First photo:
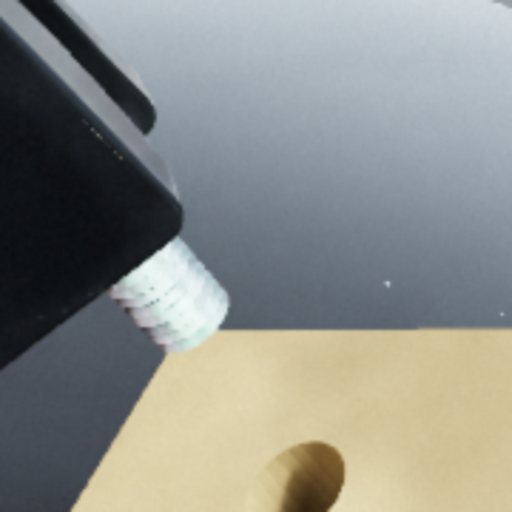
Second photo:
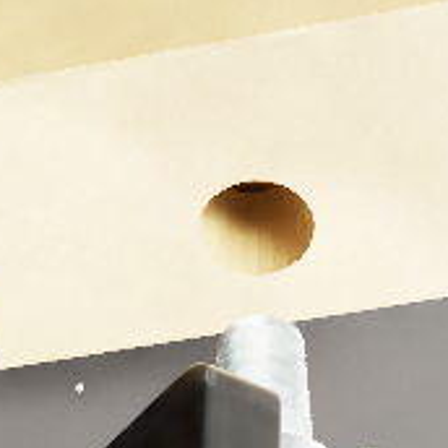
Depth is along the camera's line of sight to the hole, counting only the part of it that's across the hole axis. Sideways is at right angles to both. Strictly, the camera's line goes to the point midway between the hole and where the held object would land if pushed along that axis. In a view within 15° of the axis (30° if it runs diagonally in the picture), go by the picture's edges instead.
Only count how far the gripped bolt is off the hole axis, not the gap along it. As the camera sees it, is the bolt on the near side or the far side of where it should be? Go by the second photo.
the near side

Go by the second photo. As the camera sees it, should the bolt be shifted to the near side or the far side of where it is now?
the far side

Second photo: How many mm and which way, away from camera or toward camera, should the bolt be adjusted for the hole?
3 mm away from the camera.
